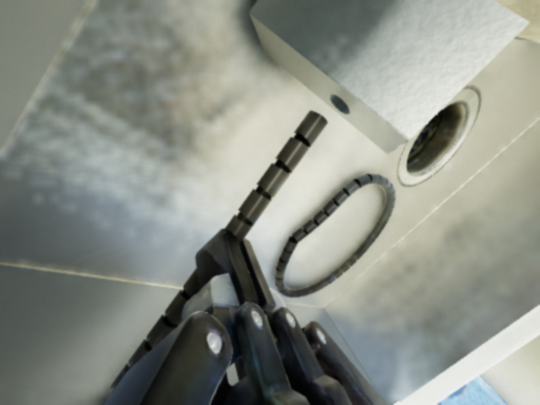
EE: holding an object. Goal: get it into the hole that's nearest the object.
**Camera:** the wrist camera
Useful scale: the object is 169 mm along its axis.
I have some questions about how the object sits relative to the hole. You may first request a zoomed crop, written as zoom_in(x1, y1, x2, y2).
zoom_in(250, 50, 380, 180)
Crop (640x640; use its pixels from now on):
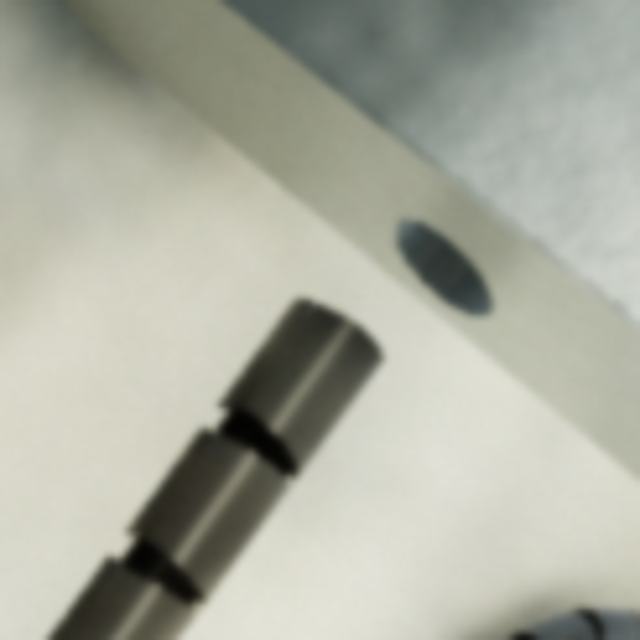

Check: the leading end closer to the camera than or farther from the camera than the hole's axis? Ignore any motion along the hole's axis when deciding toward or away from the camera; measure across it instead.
Farther

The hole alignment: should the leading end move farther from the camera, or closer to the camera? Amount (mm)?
Closer, 7 mm

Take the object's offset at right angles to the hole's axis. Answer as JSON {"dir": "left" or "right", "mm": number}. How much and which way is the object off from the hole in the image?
{"dir": "left", "mm": 3}

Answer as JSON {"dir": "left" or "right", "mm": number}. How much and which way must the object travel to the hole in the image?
{"dir": "right", "mm": 3}

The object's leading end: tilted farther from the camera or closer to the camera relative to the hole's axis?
Farther

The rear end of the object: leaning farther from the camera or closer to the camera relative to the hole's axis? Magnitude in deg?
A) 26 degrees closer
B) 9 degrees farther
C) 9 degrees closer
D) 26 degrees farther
C
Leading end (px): (343, 324)
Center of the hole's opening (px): (442, 269)
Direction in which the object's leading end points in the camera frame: [0.59, -0.81, -0.03]
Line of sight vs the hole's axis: 71 degrees
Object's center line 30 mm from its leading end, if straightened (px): (136, 552)
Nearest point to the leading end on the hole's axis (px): (383, 333)
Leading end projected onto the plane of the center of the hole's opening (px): (397, 264)
